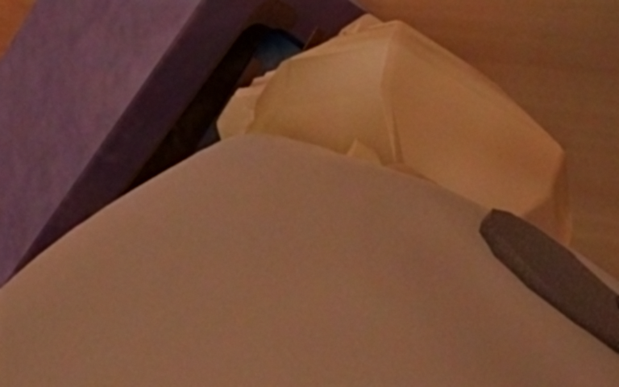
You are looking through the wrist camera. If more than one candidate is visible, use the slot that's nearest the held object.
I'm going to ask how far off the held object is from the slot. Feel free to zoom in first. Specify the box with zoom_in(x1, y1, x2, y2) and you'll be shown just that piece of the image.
zoom_in(70, 0, 420, 350)
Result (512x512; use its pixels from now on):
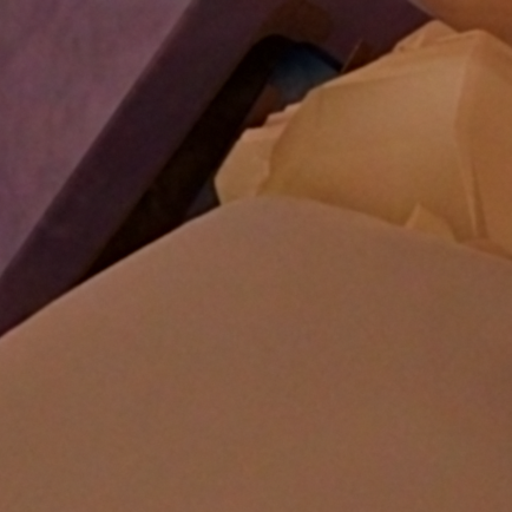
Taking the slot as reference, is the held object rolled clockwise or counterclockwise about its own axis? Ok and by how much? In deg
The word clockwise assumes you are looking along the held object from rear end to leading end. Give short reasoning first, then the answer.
Across its leading end, its midline runs from (106, 360) to (299, 40)
Matched to the slot, that would run from (108, 359) to (298, 40)
So it's rolled about 1° clockwise
Answer: clockwise, 1 degree
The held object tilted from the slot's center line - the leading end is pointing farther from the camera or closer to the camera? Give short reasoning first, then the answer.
Leading end at (198, 209)
10 mm back along its center line: (236, 238)
If it were straight, that would be at (231, 243)
The difference has a component of 0.6 px farther from the camera
At about 1.72 px/mm, that's 0.6 / 1.72 = 0.3 mm
Its rear end leans asin(0.3 / 10) = 2° that way, so its leading end points closer to the camera
Answer: closer
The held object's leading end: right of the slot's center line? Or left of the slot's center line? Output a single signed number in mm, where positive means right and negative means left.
+3.5
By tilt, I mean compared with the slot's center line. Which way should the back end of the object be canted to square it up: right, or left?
It should be canted left.
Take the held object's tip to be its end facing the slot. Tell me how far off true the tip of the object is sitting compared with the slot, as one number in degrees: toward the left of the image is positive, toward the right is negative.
8°
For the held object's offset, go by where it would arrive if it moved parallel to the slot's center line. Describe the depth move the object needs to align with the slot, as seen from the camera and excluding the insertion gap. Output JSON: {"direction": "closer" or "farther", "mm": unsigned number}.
{"direction": "farther", "mm": 7.7}
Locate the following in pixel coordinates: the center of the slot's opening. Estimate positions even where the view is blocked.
(168, 204)
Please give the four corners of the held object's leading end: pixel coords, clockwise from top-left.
(285, 35), (313, 45), (125, 353), (86, 367)
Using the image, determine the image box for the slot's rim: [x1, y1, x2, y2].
[25, 28, 315, 356]
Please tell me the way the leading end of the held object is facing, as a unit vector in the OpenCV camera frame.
[-0.79, -0.59, 0.18]
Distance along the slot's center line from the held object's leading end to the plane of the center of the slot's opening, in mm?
8.5 mm
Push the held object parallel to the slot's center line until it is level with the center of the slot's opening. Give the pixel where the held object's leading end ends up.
(170, 180)
